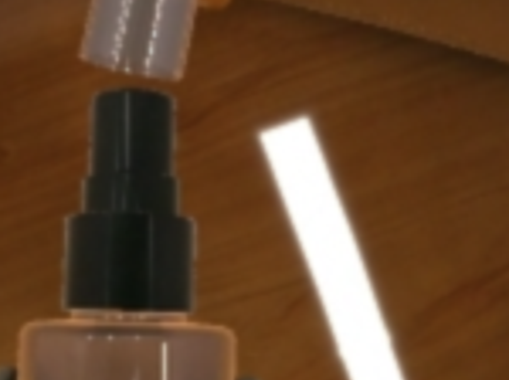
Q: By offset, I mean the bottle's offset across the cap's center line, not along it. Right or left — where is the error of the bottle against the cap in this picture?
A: Right
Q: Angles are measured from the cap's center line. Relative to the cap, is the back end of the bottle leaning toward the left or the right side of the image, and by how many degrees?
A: Toward the right side, 10 degrees
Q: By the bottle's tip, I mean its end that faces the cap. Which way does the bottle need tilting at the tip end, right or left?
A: Right
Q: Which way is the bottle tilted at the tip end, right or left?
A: Left
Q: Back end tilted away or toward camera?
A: toward
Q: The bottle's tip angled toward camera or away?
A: away
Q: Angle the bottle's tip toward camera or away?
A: toward
